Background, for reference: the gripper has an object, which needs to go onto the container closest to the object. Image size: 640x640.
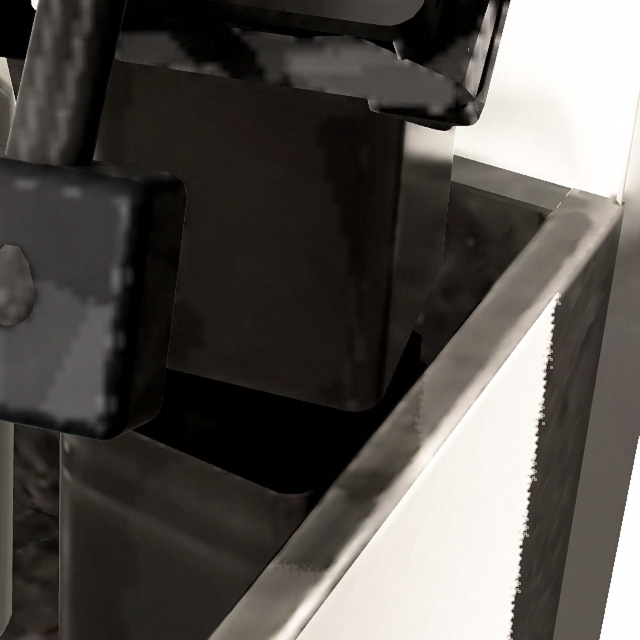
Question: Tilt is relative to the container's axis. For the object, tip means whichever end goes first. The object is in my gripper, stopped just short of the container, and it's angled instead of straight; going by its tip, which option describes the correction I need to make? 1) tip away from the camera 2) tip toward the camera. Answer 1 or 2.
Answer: 2

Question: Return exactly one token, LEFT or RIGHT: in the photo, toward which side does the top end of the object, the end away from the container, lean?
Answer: LEFT

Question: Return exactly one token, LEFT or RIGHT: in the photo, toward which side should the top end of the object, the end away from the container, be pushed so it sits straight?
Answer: RIGHT

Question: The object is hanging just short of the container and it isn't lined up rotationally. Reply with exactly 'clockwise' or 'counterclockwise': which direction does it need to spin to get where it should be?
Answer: clockwise

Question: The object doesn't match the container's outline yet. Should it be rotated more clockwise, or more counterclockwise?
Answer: It should be rotated more clockwise.

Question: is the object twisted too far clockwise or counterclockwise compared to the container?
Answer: counterclockwise

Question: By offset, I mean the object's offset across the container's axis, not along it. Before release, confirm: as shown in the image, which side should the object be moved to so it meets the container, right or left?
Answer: Left

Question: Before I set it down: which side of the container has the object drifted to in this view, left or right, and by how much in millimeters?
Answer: Right, 4.6 millimeters

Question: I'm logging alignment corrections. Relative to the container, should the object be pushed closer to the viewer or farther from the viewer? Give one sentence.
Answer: It should be pushed closer to the viewer.

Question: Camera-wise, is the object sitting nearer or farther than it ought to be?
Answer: farther

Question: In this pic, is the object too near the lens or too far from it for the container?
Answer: Too far
